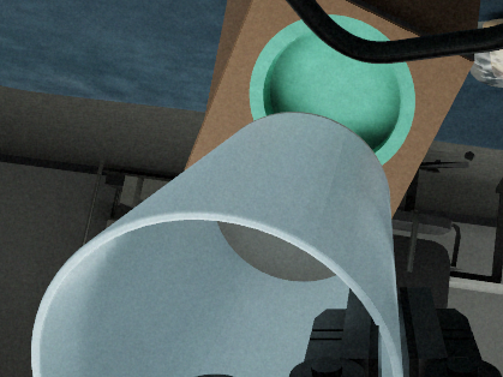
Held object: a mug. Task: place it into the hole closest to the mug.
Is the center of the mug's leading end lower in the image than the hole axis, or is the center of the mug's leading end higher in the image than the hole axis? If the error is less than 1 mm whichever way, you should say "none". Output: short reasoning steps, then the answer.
Leading end at (298, 200), hole at (330, 100)
Gap along the axis ≈ 93.2 mm
Pushed straight in, it lands at (343, 131)
Its miss has a component of 30.5 px down in the image
Scale that way ≈ 2.1 px/mm
Offset = 30.5 / 2.1 = 14.5 mm
=> lower
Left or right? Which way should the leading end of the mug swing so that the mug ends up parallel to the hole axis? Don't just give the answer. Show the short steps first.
Leading end at (298, 200)
50 mm back along its center line: (269, 265)
If it were straight, that would be at (258, 263)
The difference has a component of 10.6 px right
At about 3.55 px/mm, that's 10.6 / 3.55 = 3.0 mm
Its back end leans asin(3.0 / 50) = 3° that way, so its leading end points left
=> right
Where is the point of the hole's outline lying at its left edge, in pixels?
(263, 97)
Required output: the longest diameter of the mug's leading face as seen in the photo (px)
183 px
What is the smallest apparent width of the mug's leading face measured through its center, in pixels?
168 px
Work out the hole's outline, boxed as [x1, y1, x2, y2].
[263, 29, 400, 166]
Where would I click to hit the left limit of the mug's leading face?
(209, 197)
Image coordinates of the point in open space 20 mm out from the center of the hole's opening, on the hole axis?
(322, 109)
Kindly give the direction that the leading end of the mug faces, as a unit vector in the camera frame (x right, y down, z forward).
[0.10, -0.30, 0.95]
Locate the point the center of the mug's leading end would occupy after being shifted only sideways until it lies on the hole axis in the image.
(281, 158)
